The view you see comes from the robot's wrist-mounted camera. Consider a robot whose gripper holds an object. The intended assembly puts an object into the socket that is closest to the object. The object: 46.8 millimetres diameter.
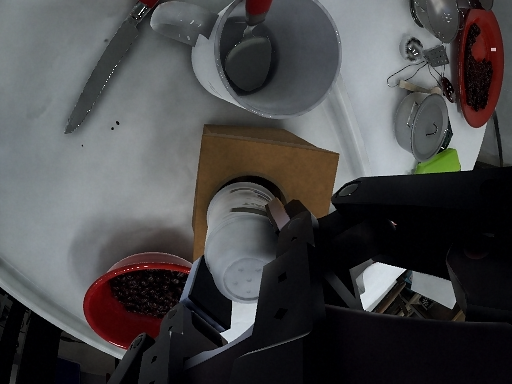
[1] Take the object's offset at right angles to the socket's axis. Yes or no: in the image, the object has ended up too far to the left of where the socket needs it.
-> Yes
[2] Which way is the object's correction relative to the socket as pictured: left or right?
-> Right
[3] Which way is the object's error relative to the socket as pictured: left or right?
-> Left
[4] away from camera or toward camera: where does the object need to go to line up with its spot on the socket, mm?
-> toward camera, 2.2 mm
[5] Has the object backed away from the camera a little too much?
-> Yes
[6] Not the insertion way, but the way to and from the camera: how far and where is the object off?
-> 2.2 mm too far from the camera
